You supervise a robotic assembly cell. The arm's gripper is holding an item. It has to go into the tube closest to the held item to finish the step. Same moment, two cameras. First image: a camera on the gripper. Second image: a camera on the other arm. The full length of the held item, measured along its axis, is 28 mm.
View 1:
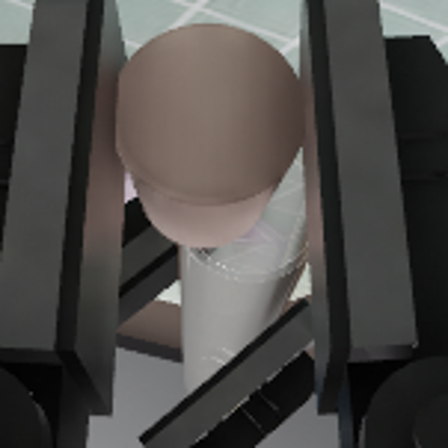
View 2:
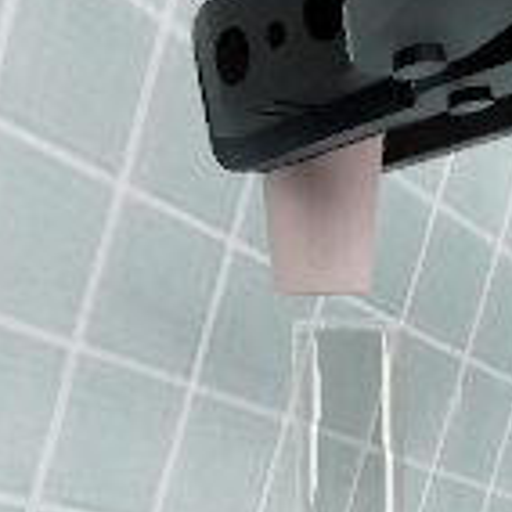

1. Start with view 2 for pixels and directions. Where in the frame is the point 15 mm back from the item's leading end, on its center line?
x=321, y=192

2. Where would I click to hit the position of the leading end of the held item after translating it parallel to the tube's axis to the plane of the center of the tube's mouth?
x=321, y=322

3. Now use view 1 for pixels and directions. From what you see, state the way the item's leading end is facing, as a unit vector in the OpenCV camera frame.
[-0.05, 0.47, 0.88]

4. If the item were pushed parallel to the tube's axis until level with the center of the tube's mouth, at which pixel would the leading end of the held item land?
x=202, y=199

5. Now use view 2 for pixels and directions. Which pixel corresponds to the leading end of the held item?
x=321, y=293

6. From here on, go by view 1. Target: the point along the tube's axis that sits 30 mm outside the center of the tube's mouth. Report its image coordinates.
x=267, y=125

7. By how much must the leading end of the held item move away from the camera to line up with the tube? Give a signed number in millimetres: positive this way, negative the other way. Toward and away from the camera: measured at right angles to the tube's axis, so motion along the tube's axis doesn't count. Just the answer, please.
-0.2

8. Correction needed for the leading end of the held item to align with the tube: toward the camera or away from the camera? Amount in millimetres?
toward, 0.2 mm

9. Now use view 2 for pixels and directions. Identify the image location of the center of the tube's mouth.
x=350, y=321

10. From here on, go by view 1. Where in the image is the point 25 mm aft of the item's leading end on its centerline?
x=207, y=118

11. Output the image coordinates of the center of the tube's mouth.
x=251, y=206

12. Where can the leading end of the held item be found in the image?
x=203, y=189

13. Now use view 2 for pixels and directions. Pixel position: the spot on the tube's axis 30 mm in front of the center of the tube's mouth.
x=350, y=122

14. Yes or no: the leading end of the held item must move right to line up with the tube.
yes

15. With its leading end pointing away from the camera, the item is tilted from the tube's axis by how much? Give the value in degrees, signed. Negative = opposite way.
0
